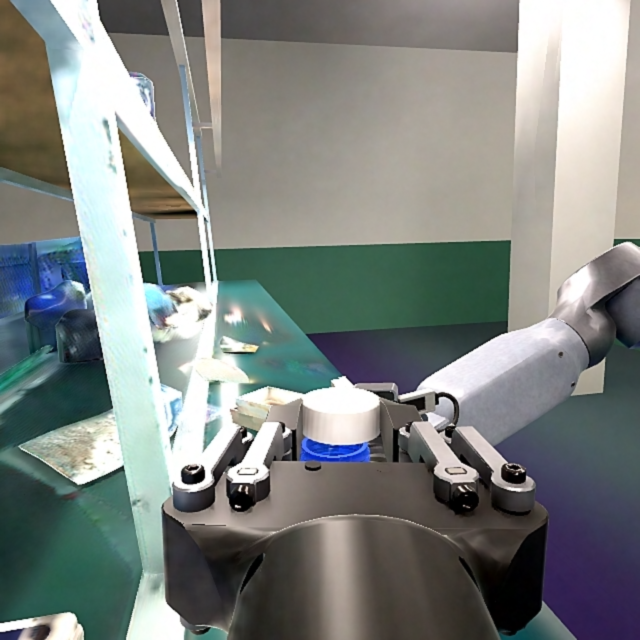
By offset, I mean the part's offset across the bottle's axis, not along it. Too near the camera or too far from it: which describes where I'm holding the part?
Too far from it.

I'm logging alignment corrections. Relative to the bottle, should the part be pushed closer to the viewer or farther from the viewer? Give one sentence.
It should be pushed closer to the viewer.

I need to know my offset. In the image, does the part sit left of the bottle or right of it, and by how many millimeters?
Right of it, 3.1 mm

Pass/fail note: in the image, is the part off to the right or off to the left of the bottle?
Off to the right

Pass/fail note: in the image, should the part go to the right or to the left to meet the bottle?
To the left
